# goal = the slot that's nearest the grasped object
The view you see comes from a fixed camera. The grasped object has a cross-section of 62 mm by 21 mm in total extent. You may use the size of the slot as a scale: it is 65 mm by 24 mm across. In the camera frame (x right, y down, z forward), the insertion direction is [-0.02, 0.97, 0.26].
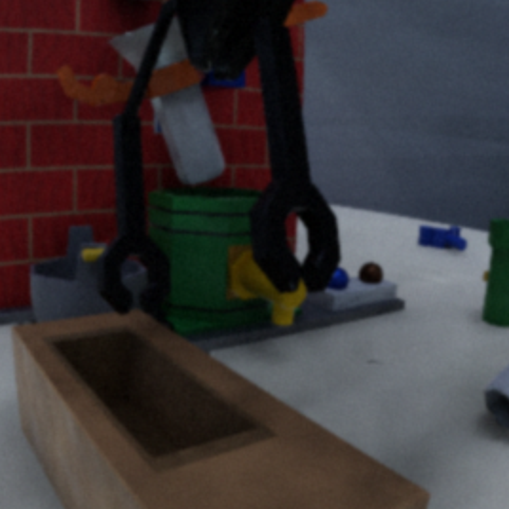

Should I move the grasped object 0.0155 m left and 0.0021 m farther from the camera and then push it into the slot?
Not yet. Swing the grasped object's rear end 5 degrees right and 20 degrees closer to the camera, pivoting on its bottom. Turn it 8 degrees clockwise, as seen from its rear end. Then make that move, and push it straight in.
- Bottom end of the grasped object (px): (205, 305)
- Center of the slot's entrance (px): (137, 379)
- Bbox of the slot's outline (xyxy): [51, 330, 258, 458]
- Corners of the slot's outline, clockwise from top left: (51, 342), (128, 330), (258, 427), (152, 458)
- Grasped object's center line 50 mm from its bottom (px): (189, 98)
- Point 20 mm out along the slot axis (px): (136, 299)
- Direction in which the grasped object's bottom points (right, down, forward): [0.07, 0.99, -0.09]
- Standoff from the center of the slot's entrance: 0.0196 m
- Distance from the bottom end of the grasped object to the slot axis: 0.0157 m
